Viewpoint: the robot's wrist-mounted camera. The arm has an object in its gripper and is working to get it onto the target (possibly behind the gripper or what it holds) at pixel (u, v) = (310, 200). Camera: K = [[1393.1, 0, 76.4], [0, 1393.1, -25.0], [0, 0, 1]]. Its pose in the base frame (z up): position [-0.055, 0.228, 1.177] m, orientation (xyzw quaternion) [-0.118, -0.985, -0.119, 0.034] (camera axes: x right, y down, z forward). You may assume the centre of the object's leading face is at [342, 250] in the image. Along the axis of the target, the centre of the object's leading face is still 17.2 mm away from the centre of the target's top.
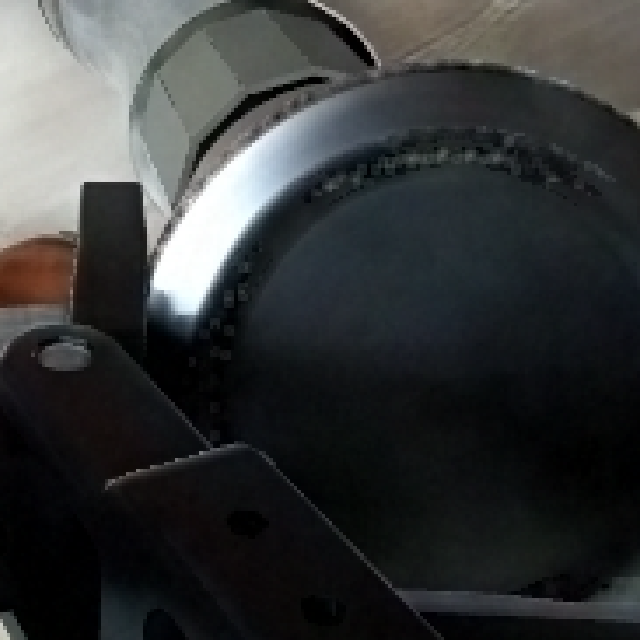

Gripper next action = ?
Swing the object's tail end 6 deg to the right and 12 deg toward the bottom of the picture, pivoting on its leading end. Then guide it straight on.
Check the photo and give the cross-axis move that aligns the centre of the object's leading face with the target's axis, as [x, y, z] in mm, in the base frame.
[0.0, -0.7, 0.0]
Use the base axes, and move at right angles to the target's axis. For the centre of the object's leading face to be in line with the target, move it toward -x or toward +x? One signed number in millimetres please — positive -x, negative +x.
0
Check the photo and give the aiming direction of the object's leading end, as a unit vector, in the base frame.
[-0.05, 0.22, -0.97]
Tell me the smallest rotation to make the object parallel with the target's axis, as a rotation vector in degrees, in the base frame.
[-13, -3, 0]
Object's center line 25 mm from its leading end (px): [378, 295]
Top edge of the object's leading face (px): [343, 79]
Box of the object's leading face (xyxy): [172, 80, 512, 420]
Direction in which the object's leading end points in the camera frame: [0.01, -0.03, 1.00]
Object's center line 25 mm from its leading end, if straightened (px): [397, 333]
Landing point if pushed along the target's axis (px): [311, 204]
